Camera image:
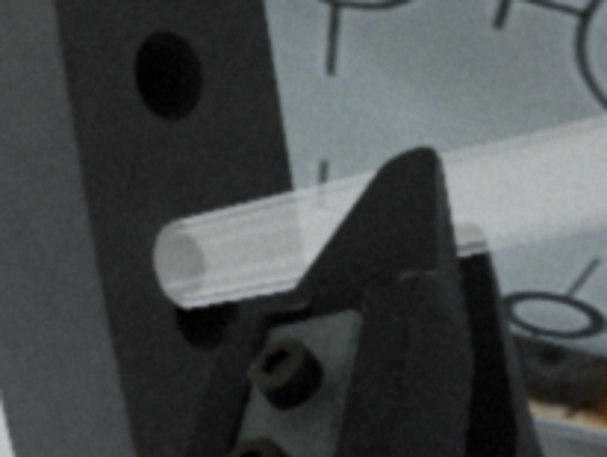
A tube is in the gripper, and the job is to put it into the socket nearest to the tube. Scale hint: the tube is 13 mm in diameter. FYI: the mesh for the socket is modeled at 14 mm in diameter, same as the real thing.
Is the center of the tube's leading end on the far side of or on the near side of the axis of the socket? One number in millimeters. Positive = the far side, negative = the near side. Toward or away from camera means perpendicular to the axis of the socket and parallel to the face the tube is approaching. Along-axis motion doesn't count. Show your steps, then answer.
Leading end at (183, 264), socket at (208, 306)
Gap along the axis ≈ 1.8 mm
Pushed straight in, it lands at (175, 264)
Its miss has a component of 33.3 px to the near side
Scale that way ≈ 4.77 px/mm
Offset = 33.3 / 4.77 = 7.0 mm
=> -7.0

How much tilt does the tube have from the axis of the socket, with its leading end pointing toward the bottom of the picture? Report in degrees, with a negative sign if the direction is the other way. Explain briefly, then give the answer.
Leading end at (183, 264)
50 mm back along its center line: (497, 194)
If it were straight, that would be at (483, 260)
The difference has a component of 69.1 px toward the top of the picture
At about 8.48 px/mm, that's 69.1 / 8.48 = 8.1 mm
Its rear end leans asin(8.1 / 50) = 9° that way, so its leading end points toward the bottom of the picture
=> 9

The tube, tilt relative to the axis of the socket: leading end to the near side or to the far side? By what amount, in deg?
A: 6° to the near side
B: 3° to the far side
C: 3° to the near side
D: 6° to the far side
A

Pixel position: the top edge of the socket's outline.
(209, 261)

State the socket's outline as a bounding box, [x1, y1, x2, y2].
[175, 261, 239, 351]

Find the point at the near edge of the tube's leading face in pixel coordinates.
(154, 262)

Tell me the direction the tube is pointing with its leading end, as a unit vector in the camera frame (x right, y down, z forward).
[-0.82, 0.22, 0.53]

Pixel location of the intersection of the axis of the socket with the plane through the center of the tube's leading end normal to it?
(216, 306)
